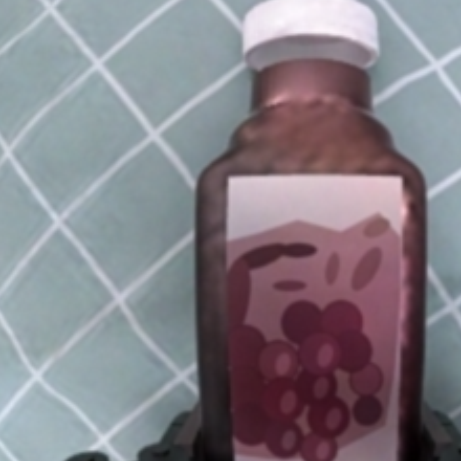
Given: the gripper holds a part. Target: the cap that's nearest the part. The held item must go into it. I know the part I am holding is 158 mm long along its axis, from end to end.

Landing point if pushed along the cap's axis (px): [310, 56]
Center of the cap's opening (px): [310, 58]
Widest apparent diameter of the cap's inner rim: 122 px
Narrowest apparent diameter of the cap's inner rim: 38 px

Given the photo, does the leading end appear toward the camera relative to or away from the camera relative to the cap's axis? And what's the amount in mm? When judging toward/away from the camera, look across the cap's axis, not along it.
Toward, 1.9 mm
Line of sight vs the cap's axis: 70°
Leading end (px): [311, 84]
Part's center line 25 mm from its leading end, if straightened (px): [312, 163]

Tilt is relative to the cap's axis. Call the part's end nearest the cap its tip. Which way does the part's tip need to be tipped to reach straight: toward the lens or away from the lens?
Toward the lens, by 9°.

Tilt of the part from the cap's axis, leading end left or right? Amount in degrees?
0°
